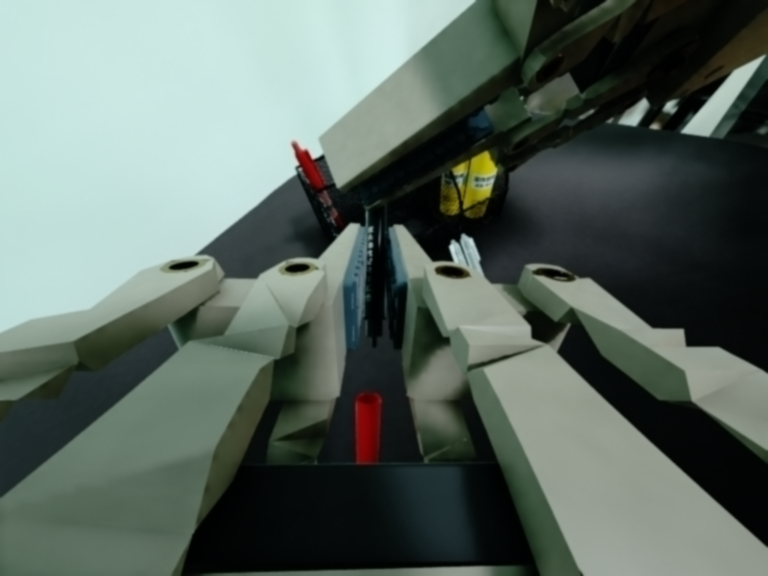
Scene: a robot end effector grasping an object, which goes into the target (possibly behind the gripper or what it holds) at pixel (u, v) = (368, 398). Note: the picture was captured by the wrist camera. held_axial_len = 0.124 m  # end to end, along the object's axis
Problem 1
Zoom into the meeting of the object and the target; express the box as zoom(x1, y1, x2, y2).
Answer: zoom(270, 270, 450, 450)
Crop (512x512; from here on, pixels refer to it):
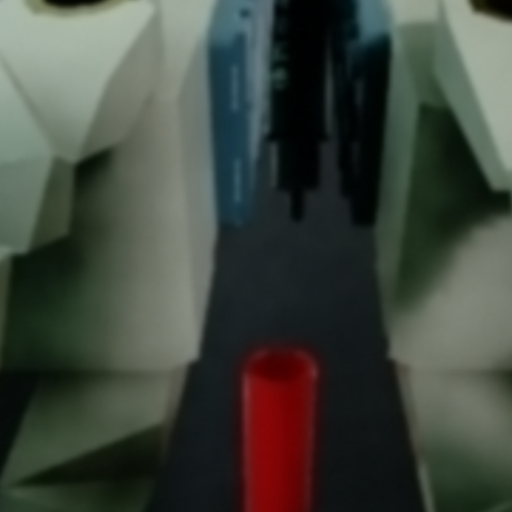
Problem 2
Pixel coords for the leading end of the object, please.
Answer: (296, 222)
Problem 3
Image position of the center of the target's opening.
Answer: (279, 366)
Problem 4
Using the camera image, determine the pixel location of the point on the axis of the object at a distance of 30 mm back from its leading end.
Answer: (299, 19)
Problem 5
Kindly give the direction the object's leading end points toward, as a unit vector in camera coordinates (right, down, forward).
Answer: [0.00, 0.93, -0.36]
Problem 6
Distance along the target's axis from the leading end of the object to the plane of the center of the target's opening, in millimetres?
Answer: 19.9 mm
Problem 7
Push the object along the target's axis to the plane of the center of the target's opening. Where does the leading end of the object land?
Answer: (294, 367)
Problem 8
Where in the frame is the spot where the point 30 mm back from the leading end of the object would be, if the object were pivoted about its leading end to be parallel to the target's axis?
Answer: (299, 1)
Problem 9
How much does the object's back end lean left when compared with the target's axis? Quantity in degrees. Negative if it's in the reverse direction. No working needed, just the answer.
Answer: 0
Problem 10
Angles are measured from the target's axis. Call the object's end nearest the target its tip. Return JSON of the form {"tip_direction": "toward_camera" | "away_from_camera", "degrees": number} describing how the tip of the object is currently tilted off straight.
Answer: {"tip_direction": "toward_camera", "degrees": 21}
